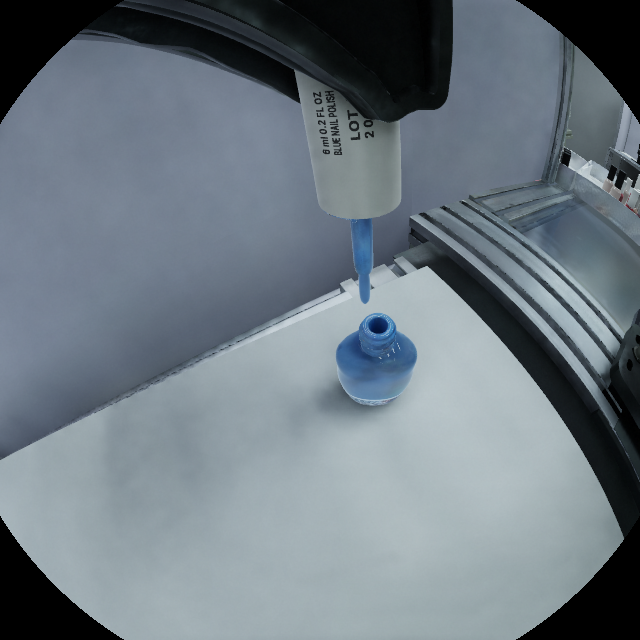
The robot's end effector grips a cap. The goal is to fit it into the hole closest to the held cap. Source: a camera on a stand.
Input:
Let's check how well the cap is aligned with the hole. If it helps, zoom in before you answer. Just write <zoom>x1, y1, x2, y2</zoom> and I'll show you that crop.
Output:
<zoom>320, 220, 470, 370</zoom>
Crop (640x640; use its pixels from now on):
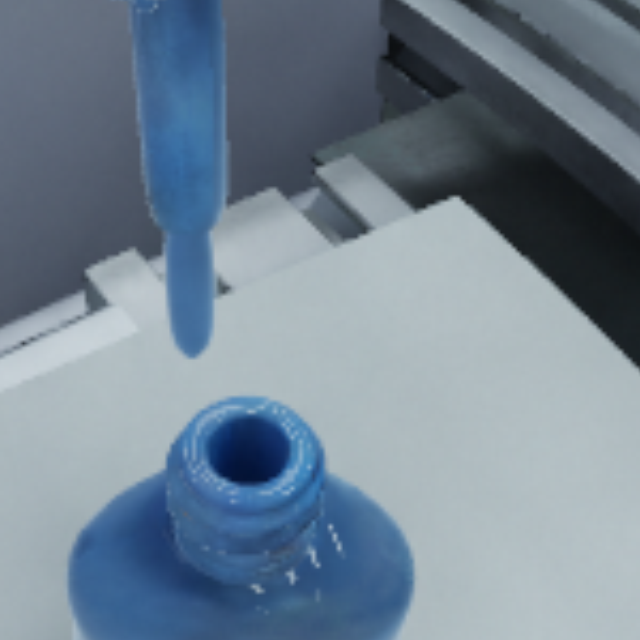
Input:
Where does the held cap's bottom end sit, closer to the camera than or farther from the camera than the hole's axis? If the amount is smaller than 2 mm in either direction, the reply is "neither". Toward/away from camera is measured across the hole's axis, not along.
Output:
neither
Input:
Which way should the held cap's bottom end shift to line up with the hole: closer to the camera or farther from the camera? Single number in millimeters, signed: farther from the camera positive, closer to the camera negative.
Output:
-1.0
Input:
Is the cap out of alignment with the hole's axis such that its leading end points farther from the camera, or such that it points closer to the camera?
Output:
farther
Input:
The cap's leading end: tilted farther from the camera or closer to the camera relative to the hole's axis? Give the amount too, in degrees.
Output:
2.4° farther
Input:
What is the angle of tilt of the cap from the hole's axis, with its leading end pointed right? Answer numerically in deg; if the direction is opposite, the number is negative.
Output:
-0.2
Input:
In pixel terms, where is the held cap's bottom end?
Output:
[192, 350]
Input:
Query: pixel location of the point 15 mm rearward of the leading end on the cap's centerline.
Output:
[186, 193]
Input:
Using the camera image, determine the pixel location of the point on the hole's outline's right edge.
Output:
[289, 449]
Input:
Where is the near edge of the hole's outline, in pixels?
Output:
[248, 483]
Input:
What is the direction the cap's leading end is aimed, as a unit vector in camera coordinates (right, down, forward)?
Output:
[0.16, 0.56, 0.81]
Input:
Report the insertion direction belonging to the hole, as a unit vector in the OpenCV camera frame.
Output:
[0.15, 0.60, 0.79]
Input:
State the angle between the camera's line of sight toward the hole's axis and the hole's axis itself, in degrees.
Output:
35.4
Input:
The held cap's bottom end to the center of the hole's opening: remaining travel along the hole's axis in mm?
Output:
10.2 mm
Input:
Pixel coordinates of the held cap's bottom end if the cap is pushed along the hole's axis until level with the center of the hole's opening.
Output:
[194, 437]
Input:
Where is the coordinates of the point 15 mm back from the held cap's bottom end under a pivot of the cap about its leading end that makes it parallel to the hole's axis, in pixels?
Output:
[185, 186]
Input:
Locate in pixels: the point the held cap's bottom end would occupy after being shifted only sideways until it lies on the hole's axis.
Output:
[251, 362]
